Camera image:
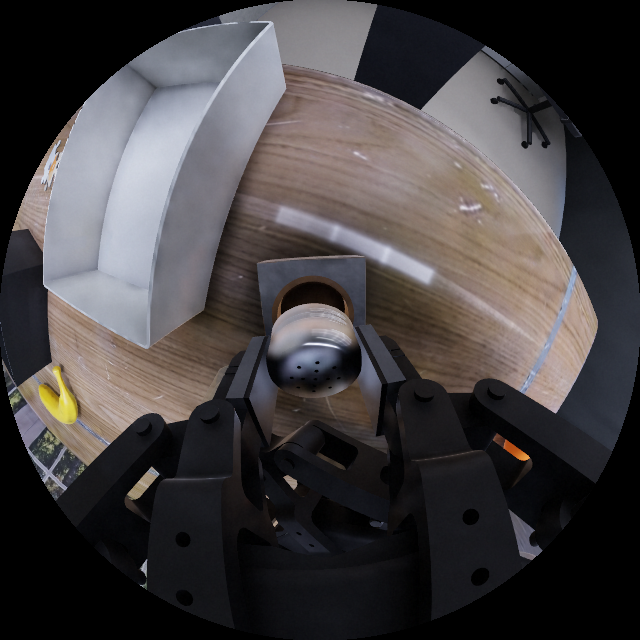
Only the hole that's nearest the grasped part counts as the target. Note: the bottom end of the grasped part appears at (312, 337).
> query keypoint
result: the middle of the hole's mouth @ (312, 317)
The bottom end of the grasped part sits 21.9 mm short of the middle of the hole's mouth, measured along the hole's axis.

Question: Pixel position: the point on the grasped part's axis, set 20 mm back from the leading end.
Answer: (315, 377)
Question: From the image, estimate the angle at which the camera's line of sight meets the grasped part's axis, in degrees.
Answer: 43°
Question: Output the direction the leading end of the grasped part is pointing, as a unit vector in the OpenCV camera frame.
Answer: [-0.07, -0.62, 0.79]
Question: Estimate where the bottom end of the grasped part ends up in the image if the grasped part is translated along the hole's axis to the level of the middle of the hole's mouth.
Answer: (312, 320)
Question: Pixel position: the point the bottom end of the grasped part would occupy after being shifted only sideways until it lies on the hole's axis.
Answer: (313, 333)
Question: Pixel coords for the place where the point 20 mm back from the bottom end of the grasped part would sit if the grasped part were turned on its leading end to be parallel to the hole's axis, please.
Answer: (313, 362)
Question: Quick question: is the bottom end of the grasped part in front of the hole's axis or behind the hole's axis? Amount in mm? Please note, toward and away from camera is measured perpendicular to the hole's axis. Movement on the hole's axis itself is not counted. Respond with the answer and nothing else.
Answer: Behind, 1.7 mm
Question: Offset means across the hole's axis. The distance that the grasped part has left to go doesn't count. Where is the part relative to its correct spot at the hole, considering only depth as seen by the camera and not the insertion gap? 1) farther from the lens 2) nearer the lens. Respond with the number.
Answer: 1
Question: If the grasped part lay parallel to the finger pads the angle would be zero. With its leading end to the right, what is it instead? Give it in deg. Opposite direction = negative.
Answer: 1
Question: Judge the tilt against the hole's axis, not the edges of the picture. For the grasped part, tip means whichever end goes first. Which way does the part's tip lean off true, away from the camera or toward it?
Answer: Toward
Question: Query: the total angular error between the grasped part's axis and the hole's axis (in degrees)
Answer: 20°
